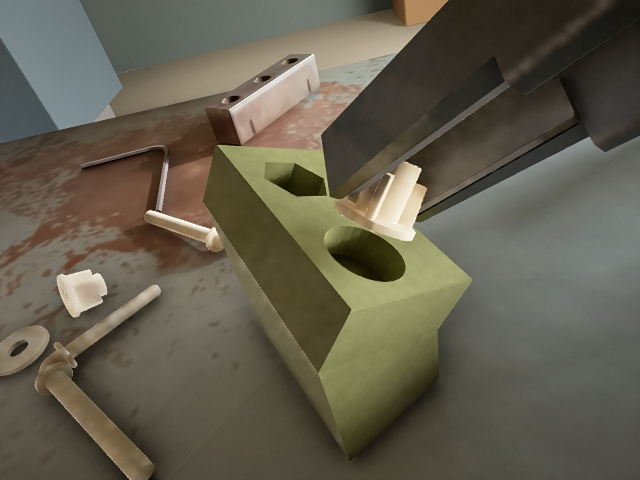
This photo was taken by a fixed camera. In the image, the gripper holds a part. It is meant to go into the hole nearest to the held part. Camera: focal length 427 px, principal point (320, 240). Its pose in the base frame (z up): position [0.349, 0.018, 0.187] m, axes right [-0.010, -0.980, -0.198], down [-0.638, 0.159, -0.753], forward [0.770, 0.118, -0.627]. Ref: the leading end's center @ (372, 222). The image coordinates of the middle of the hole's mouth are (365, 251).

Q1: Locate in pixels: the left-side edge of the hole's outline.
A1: (326, 232)
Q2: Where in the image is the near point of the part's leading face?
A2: (367, 229)
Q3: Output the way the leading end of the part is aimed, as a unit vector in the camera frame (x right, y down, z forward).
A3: [-0.37, 0.89, 0.25]
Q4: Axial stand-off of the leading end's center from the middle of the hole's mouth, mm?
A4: 9 mm
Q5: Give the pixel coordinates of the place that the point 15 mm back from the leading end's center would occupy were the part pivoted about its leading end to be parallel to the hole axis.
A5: (394, 176)
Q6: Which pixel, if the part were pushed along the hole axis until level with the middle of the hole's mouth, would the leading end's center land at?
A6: (360, 246)
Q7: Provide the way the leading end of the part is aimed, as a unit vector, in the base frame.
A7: [-0.37, 0.53, -0.76]
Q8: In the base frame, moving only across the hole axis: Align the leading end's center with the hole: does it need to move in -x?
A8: yes
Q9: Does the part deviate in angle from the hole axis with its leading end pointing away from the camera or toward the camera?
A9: toward
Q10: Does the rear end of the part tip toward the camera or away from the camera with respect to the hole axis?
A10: away
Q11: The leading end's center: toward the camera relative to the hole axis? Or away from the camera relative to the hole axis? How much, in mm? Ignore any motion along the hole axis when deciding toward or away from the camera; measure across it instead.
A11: away, 1 mm
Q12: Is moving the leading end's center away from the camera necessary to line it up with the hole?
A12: no
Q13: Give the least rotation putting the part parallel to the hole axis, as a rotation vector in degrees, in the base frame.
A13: [-4, -14, -8]
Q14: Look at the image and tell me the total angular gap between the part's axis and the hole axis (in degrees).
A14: 17.0°
